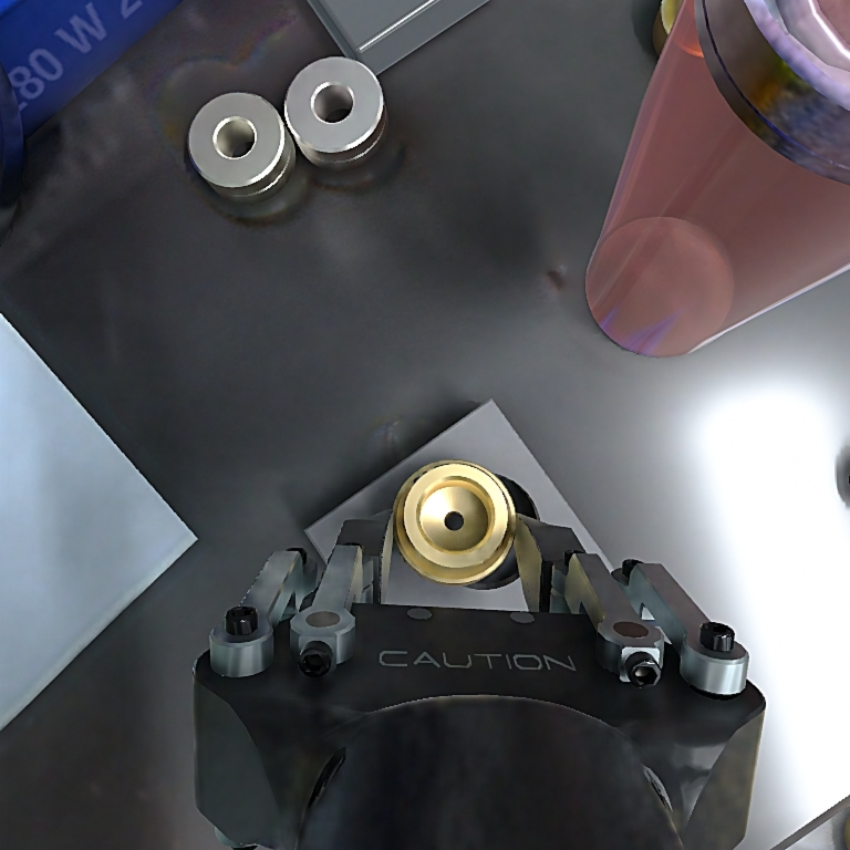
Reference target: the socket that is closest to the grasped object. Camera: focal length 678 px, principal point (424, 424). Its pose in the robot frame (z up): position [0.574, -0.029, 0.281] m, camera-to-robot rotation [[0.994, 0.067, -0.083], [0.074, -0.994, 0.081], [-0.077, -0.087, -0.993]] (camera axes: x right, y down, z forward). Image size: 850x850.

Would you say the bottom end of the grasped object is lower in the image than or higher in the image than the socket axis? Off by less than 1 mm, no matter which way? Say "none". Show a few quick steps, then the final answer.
Leading end at (452, 526), socket at (482, 530)
Gap along the axis ≈ 9.2 mm
Pushed straight in, it lands at (453, 524)
Its miss has a component of 5.6 px up in the image
Scale that way ≈ 2.84 px/mm
Offset = 5.6 / 2.84 = 2.0 mm
So: higher
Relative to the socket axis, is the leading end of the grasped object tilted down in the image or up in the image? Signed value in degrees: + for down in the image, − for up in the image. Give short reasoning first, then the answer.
Leading end at (452, 526)
20 mm back along its center line: (454, 518)
If it were straight, that would be at (450, 530)
The difference has a component of 12.2 px up in the image
At about 3.21 px/mm, that's 12.2 / 3.21 = 3.8 mm
Its back end leans asin(3.8 / 20) = 11° that way, so its leading end points down in the image
So: 11
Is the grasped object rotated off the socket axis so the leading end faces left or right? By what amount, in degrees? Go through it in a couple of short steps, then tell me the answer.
Leading end at (452, 526)
20 mm back along its center line: (454, 518)
If it were straight, that would be at (450, 530)
The difference has a component of 4.8 px right
At about 3.19 px/mm, that's 4.8 / 3.19 = 1.5 mm
Its back end leans asin(1.5 / 20) = 4° that way, so its leading end points left
So: left, 4°
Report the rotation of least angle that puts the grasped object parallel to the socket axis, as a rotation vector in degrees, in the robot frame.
[11, -4, 0]
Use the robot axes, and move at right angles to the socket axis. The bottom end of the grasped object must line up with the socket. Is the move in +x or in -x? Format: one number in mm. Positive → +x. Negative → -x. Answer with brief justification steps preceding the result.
Move right ≈ 10.3 mm, along [1.00, 0.07, 0.00]
Move down in the image ≈ 2.0 mm, along [0.07, -1.00, 0.00]
x: 10.3 × 1.0 + 2.0 × 0.07 = 10.4 mm
So: 10.4
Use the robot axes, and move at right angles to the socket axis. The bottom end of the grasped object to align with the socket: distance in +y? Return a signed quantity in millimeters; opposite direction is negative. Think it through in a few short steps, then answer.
Move right ≈ 10.3 mm, along [1.00, 0.07, 0.00]
Move down in the image ≈ 2.0 mm, along [0.07, -1.00, 0.00]
y: 10.3 × 0.07 + 2.0 × -1.0 = -1.3 mm
So: -1.3
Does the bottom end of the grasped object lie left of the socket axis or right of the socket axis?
left
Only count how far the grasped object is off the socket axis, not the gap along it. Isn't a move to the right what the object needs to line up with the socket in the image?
Yes
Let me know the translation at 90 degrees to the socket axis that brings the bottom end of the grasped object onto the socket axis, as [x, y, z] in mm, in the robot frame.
[10.4, -1.2, 0.0]
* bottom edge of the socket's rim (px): (482, 590)
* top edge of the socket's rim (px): (481, 471)
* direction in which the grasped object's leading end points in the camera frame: [0.00, 0.27, 0.96]
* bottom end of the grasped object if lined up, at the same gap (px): (482, 532)
